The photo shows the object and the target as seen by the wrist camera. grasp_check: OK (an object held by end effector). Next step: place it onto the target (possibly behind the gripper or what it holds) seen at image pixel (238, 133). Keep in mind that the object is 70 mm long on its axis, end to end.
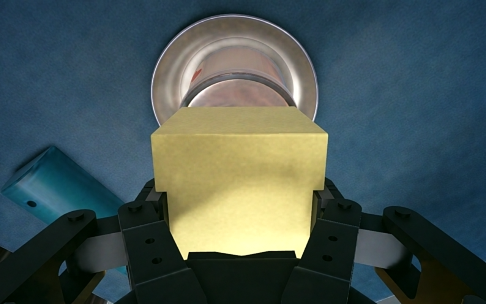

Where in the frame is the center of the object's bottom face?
(238, 161)

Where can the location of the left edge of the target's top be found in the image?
(175, 134)

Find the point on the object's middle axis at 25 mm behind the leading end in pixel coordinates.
(239, 175)

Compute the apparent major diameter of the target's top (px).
126

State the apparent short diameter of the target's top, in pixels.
108

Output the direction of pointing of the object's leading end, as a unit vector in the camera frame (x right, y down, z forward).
[-0.02, -0.29, 0.96]

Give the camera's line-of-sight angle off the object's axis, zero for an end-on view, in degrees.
19

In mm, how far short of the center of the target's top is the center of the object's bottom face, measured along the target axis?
16 mm

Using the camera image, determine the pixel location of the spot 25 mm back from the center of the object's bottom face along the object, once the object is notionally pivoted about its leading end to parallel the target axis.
(239, 187)

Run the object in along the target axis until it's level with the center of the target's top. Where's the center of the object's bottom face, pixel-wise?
(238, 147)

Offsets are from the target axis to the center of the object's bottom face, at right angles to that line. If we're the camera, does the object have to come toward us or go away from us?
toward us

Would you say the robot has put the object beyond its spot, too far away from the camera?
Yes

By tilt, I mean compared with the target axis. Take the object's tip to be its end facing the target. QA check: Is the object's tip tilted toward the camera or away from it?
The tip is tilted 18° away from the camera.

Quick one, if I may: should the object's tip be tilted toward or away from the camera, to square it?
Toward
